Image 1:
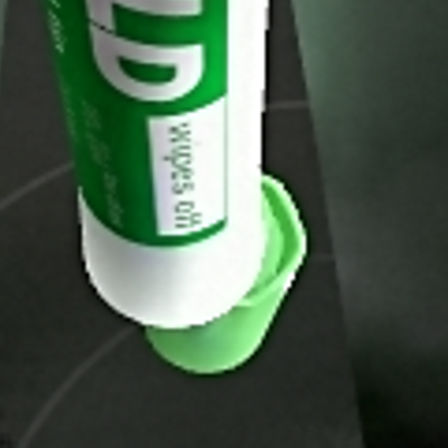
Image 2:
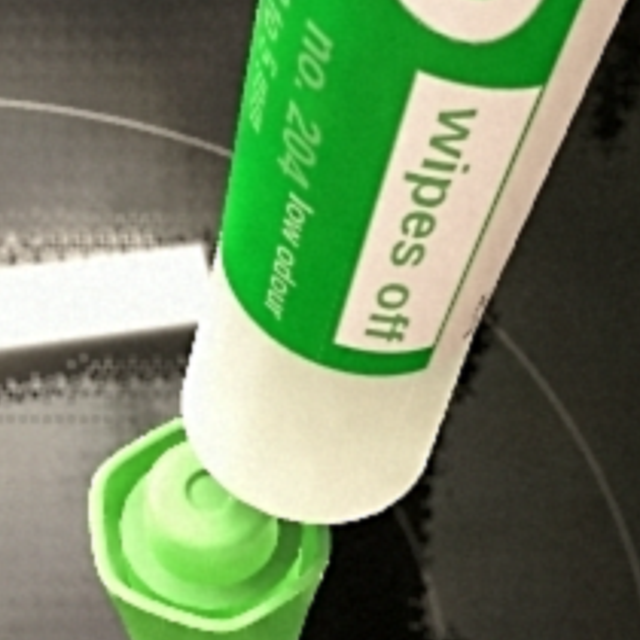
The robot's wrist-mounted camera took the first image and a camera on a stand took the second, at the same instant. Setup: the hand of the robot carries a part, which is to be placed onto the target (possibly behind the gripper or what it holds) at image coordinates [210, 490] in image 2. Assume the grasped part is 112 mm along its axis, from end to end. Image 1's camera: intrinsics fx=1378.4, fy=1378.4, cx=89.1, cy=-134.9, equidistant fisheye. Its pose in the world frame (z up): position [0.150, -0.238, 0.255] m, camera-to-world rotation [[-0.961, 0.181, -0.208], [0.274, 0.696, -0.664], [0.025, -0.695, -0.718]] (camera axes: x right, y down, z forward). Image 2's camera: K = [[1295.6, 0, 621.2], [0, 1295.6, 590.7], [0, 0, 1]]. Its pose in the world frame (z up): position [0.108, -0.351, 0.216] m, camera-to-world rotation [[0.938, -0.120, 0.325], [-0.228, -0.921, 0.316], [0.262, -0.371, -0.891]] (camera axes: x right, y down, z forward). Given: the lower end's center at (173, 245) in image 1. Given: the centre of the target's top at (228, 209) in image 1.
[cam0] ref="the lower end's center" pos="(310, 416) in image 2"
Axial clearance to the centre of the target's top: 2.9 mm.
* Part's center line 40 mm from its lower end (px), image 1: (159, 45)
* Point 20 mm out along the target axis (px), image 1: (249, 109)
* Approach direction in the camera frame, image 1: [-0.02, 0.70, 0.72]
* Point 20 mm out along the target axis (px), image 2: (204, 349)
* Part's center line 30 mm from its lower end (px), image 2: (394, 142)
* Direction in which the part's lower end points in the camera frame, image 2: [-0.36, 0.42, 0.83]
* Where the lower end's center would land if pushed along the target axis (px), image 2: (308, 434)
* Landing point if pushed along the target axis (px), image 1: (171, 258)
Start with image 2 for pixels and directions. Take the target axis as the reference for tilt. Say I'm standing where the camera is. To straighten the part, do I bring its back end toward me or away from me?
Toward
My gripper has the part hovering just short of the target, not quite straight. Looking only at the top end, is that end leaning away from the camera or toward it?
Away from the camera.
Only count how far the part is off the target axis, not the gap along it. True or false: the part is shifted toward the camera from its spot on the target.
False
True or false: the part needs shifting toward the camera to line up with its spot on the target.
True
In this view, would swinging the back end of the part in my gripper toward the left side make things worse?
No
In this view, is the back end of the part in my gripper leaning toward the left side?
No
